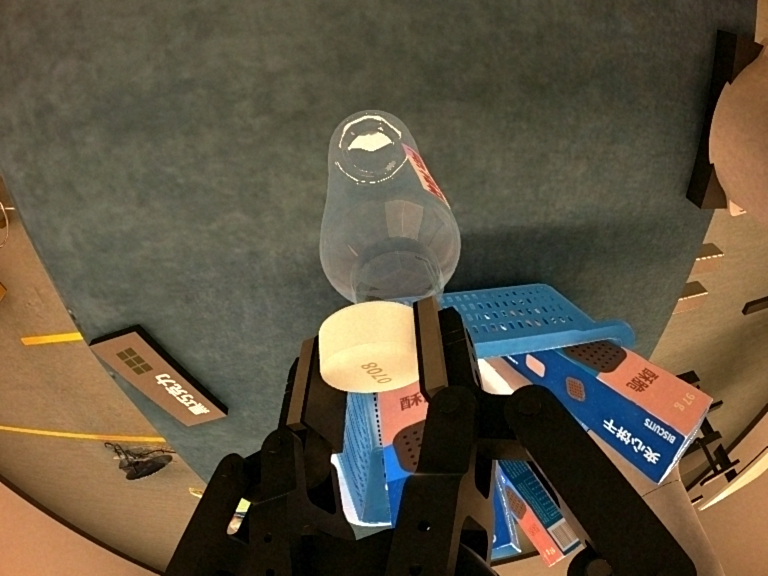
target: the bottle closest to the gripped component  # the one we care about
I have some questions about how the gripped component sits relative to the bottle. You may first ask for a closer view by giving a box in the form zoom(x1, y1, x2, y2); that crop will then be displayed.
zoom(260, 170, 540, 450)
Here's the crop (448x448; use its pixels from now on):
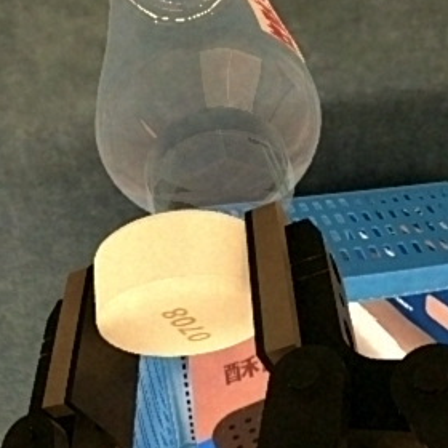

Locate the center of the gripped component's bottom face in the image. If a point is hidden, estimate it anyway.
(179, 254)

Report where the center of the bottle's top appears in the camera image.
(225, 215)

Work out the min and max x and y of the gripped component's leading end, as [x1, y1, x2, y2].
[94, 206, 262, 293]

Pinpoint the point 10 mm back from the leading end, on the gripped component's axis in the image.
(184, 296)

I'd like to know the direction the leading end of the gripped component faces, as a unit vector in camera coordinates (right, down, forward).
[-0.12, -0.81, 0.58]

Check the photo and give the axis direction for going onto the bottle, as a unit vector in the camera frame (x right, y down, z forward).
[-0.09, -0.62, 0.78]

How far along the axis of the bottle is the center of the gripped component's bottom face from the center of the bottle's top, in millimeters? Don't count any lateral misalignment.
7.4 mm

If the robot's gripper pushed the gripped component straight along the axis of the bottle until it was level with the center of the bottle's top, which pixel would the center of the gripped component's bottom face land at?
(176, 231)

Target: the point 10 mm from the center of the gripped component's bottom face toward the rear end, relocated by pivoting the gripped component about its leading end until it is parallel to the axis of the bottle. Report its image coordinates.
(182, 289)

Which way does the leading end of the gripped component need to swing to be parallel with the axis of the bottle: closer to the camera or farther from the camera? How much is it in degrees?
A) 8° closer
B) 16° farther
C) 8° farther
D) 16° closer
B

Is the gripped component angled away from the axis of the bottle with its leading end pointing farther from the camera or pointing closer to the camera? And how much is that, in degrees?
16° closer

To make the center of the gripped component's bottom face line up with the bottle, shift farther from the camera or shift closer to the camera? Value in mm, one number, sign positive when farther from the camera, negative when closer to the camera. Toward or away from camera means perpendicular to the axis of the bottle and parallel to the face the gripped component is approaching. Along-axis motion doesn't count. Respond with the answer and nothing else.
-2.7

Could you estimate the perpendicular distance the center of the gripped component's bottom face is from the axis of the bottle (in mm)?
11.4
